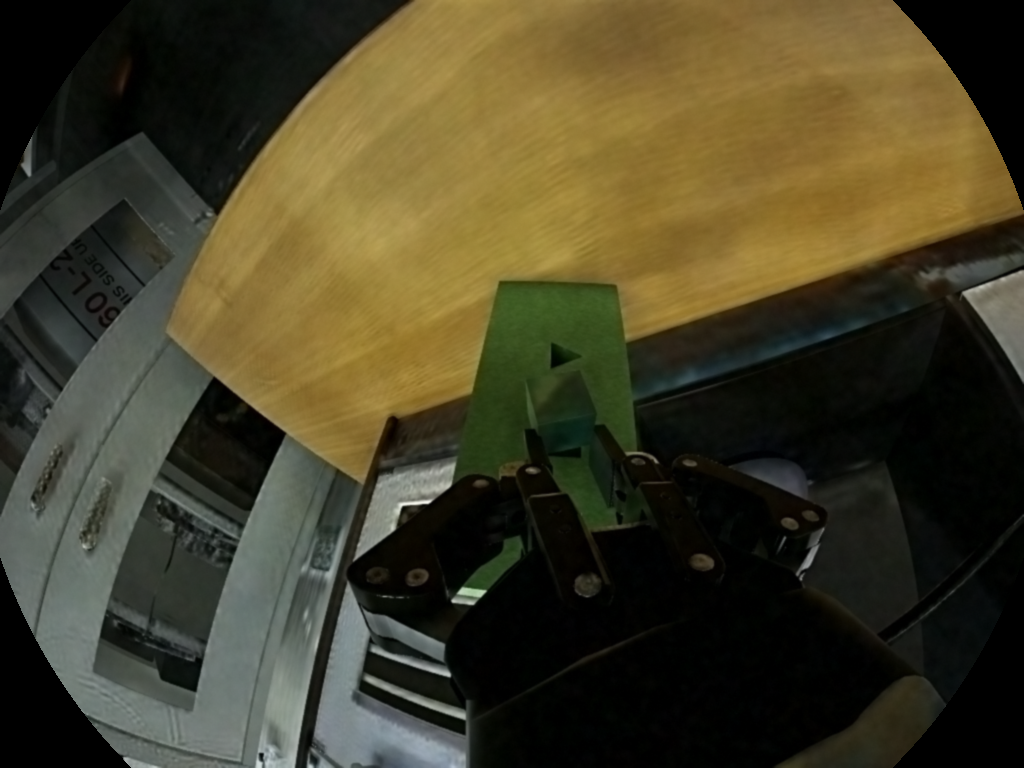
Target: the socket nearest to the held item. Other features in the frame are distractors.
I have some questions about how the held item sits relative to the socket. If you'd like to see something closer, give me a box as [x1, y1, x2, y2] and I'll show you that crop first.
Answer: [520, 390, 650, 520]
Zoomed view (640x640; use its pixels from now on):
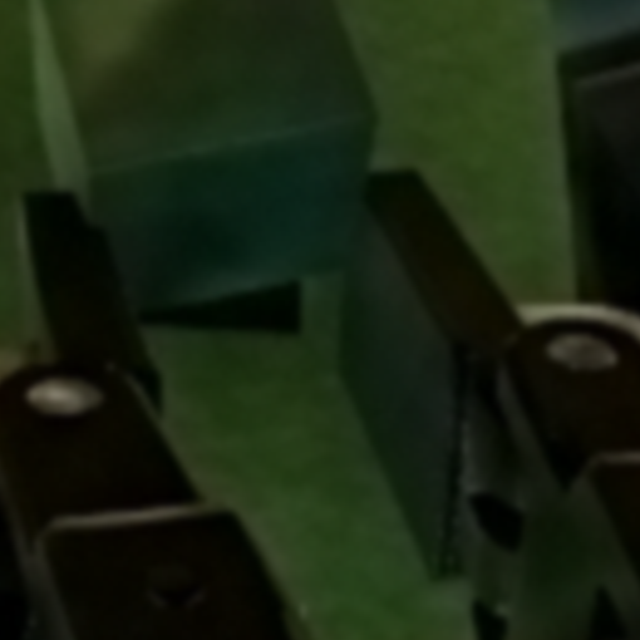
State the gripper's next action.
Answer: Turn the held item 17.0° clockwise, as seen from its rear end. Shift the held item 8.6 mm further from the camera. Then slide it straight in.
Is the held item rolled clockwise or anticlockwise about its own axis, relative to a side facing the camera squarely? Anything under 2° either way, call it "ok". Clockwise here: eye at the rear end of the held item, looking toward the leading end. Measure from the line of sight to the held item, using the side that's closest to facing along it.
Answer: Anticlockwise
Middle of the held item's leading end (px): (189, 189)
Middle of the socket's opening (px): (185, 215)
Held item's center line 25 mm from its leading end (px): (198, 28)
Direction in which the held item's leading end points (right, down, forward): [0.07, 0.65, 0.76]
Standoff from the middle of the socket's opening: 18.4 mm
